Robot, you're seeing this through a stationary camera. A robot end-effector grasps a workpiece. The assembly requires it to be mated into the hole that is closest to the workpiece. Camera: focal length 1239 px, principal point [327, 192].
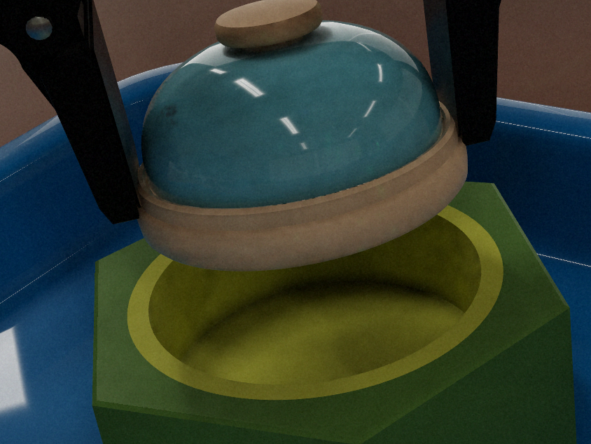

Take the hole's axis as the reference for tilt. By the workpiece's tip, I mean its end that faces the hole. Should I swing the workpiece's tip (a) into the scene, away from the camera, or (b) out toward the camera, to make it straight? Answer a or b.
a

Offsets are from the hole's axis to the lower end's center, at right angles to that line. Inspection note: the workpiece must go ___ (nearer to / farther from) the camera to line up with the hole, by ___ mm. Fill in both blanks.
Farther from, 4 mm

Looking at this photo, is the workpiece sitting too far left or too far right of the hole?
It's sitting too far right.

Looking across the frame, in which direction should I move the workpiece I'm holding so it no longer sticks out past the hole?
To the left.

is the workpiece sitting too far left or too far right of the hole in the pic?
too far right

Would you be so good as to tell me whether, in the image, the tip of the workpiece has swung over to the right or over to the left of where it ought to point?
It has swung 2° over to the right.

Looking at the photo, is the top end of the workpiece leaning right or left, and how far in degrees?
Left, 2°
